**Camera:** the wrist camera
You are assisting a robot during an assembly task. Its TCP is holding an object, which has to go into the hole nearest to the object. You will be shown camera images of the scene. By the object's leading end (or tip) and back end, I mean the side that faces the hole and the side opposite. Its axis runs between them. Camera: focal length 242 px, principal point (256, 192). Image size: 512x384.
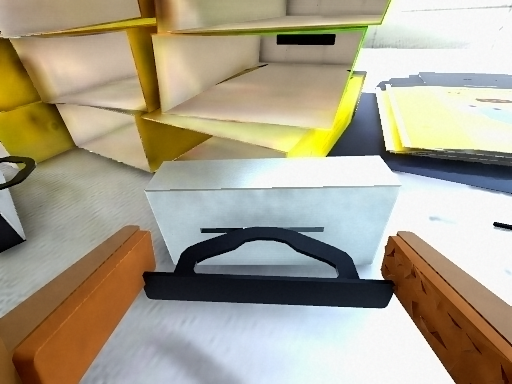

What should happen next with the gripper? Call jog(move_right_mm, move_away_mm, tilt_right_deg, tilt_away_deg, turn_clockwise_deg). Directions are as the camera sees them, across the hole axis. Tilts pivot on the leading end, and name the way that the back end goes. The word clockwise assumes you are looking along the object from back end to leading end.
jog(-1.8, 14.1, 1, 5, -2)

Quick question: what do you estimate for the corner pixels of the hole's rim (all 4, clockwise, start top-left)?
(199, 228), (324, 227), (323, 231), (201, 233)

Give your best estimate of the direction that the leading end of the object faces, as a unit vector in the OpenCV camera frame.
[0.05, -0.53, 0.85]

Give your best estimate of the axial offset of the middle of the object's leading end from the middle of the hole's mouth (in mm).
13 mm

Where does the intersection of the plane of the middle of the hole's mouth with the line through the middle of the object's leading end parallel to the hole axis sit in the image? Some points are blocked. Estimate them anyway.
(266, 204)

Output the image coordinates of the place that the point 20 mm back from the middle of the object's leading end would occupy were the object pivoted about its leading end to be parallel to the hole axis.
(265, 280)
